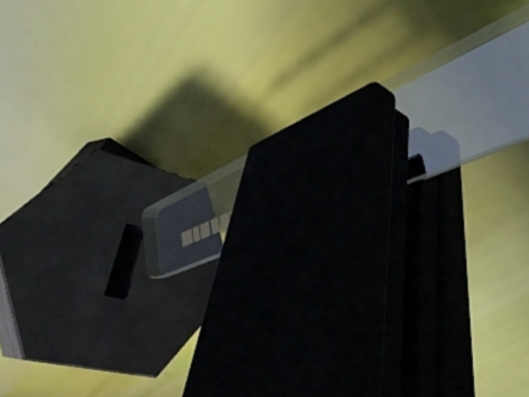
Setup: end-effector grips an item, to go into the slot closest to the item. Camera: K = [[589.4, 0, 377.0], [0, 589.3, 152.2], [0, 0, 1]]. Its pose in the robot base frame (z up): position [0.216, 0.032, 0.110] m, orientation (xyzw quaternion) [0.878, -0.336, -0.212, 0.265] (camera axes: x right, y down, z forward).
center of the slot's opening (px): (126, 260)
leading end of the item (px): (151, 244)
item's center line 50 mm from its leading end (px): (348, 155)
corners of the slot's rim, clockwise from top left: (126, 222), (147, 228), (126, 299), (103, 295)
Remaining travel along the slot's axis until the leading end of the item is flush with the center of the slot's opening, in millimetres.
Hard to tell from nearly end-on: about 0 to 13 mm. A look from the side would help.
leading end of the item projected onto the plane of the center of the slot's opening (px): (138, 250)
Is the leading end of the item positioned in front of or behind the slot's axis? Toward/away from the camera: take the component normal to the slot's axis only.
behind
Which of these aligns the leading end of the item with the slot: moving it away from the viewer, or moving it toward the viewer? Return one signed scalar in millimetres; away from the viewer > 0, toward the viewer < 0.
-3
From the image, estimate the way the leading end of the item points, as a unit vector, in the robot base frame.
[-0.99, 0.12, -0.12]
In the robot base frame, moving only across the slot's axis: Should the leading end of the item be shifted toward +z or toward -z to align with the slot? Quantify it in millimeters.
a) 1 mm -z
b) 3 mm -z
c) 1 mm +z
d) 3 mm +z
d
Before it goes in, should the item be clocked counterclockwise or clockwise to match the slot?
clockwise
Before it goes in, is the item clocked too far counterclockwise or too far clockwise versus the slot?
counterclockwise
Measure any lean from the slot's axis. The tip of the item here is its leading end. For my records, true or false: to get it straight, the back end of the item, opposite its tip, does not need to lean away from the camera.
True
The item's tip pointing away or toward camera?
toward
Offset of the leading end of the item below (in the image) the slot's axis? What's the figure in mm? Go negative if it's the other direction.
-1
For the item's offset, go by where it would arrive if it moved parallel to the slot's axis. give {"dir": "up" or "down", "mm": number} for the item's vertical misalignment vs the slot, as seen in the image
{"dir": "up", "mm": 1}
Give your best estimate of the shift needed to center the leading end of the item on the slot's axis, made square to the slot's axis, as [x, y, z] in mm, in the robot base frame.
[-0.9, 0.7, 2.7]
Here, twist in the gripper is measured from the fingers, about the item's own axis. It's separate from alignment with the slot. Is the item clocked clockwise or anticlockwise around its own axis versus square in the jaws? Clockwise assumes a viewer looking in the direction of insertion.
anticlockwise
